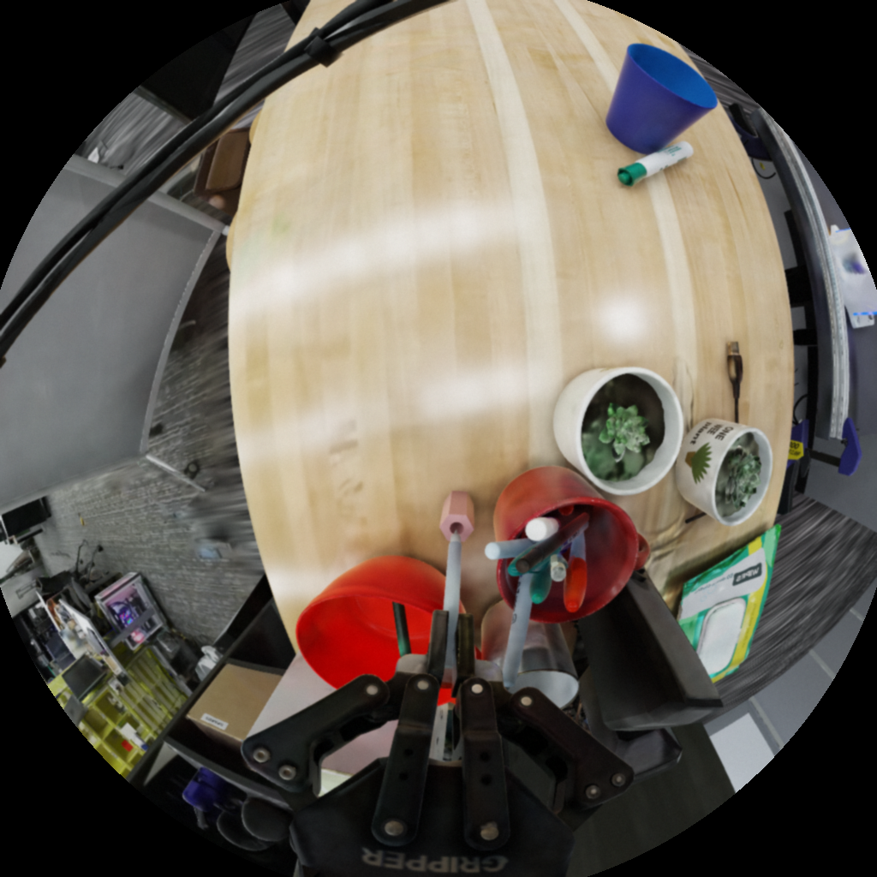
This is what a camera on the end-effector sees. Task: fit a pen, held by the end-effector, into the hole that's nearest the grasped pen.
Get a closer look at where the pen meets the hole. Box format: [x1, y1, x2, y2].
[390, 490, 490, 590]
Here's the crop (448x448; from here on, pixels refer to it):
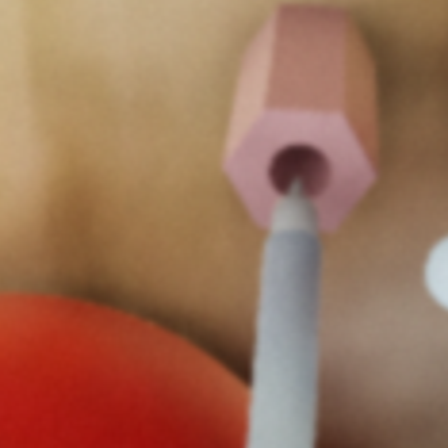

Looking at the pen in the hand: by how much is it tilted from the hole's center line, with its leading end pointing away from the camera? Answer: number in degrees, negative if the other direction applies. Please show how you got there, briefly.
If it were straight, the pen would be seen about 27° from end-on
It's seen about 45° from end-on
Its tail end leans 45 - 27 = 18° away from the camera, so its leading end points toward the camera
Answer: -18

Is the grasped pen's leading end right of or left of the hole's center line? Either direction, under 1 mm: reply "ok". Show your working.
Leading end at (297, 177), hole at (300, 172)
Gap along the axis ≈ 1.4 mm
Pushed straight in, it lands at (298, 173)
Its miss has a component of 1.8 px left
Scale that way ≈ 6.86 px/mm
Offset = 1.8 / 6.86 = 0.3 mm
Answer: ok
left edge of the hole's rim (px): (268, 169)
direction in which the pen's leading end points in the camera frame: [0.08, -0.48, 0.87]
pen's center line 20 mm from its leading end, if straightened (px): (291, 245)
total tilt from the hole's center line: 18°
